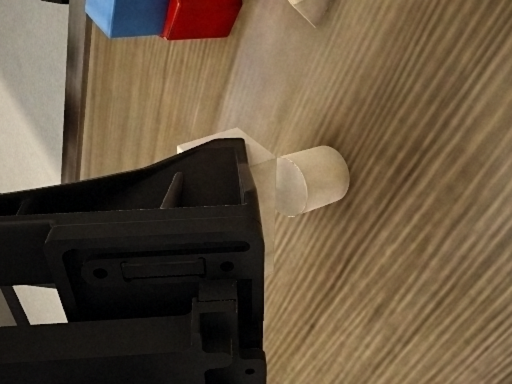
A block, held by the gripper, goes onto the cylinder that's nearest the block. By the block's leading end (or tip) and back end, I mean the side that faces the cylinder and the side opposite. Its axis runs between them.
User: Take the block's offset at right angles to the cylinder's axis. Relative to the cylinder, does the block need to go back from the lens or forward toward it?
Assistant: Back from the lens, 2.3 mm.
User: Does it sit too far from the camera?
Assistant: No.
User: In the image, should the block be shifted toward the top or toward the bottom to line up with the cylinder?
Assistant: Toward the top
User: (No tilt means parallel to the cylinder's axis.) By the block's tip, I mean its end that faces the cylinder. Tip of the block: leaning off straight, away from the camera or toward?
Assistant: Toward
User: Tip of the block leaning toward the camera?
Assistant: Yes
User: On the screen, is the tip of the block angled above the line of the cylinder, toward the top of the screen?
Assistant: Yes
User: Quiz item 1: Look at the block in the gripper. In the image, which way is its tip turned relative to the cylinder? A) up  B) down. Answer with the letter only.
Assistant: A
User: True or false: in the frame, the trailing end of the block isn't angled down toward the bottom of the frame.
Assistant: False
